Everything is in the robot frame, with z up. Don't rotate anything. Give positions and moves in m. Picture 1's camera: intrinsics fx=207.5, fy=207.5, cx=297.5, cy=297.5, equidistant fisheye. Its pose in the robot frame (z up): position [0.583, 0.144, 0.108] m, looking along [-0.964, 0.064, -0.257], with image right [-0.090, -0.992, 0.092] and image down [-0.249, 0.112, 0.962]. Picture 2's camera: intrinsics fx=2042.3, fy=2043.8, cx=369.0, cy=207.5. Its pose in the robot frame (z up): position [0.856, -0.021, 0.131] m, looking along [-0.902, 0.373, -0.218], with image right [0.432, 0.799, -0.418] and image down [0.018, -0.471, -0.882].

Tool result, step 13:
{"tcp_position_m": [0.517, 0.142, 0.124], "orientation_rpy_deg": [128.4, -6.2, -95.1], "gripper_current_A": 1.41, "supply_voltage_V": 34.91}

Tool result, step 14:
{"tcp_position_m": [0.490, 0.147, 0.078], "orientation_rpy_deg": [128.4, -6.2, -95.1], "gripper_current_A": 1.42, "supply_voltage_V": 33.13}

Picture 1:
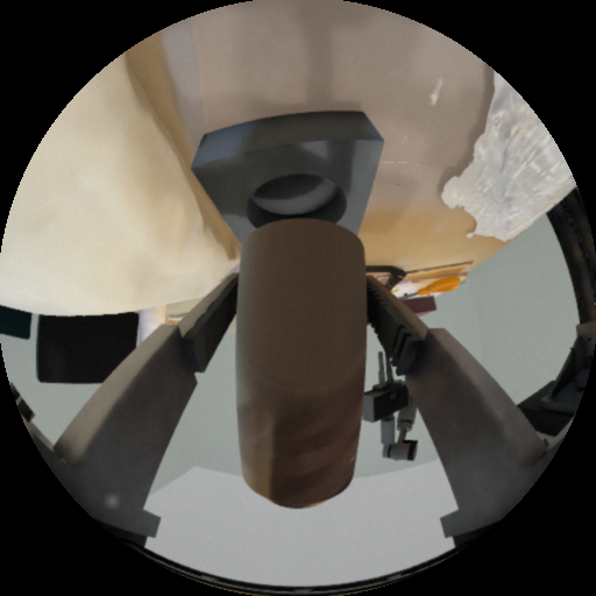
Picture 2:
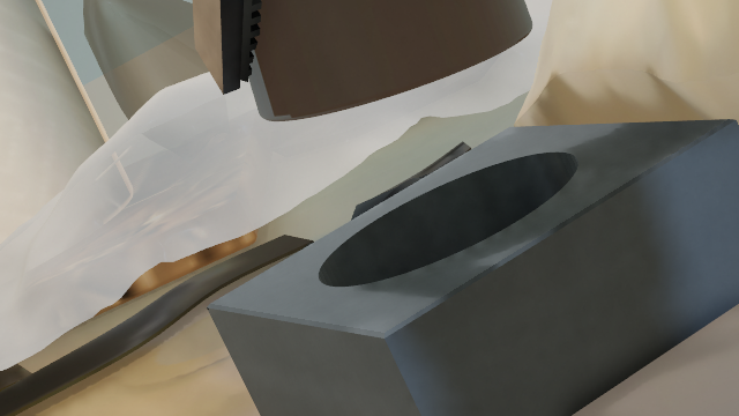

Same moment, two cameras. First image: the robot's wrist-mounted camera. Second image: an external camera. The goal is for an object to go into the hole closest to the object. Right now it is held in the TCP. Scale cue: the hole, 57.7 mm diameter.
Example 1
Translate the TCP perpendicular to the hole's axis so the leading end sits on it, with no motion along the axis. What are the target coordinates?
[0.481, 0.148, 0.078]

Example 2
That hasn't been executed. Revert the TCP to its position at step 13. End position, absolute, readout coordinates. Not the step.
[0.517, 0.142, 0.124]

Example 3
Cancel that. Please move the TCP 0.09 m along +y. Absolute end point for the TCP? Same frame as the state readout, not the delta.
[0.490, 0.237, 0.078]

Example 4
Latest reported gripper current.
1.42 A
